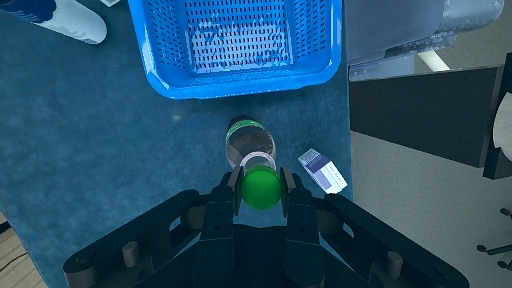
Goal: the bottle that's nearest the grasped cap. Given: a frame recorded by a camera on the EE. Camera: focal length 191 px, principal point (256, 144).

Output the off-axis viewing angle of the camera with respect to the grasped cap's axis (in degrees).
15°

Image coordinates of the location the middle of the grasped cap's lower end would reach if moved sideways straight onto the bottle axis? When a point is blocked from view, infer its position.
(261, 180)

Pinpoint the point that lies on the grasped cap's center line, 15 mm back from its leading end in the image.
(261, 189)

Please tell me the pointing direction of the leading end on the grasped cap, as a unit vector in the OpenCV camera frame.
[0.04, -0.06, 1.00]

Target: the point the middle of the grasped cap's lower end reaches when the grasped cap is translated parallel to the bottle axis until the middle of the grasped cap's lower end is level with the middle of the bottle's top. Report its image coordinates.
(260, 180)

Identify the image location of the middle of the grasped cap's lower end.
(261, 183)

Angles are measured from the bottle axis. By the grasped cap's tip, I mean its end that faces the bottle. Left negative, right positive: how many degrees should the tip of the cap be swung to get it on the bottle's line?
-6°

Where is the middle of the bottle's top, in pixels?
(260, 176)

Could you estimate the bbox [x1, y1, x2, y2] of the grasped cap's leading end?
[242, 164, 280, 202]

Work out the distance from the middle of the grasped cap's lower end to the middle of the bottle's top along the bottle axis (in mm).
7.0 mm

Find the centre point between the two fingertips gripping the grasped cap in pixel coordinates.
(261, 180)

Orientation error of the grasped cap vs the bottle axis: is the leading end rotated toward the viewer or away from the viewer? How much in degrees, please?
away, 14°

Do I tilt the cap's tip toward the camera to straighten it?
Yes.

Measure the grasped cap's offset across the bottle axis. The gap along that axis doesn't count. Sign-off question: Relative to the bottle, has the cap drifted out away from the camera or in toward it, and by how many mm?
Out away from the camera, 2.7 mm

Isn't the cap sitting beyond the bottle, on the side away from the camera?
Yes
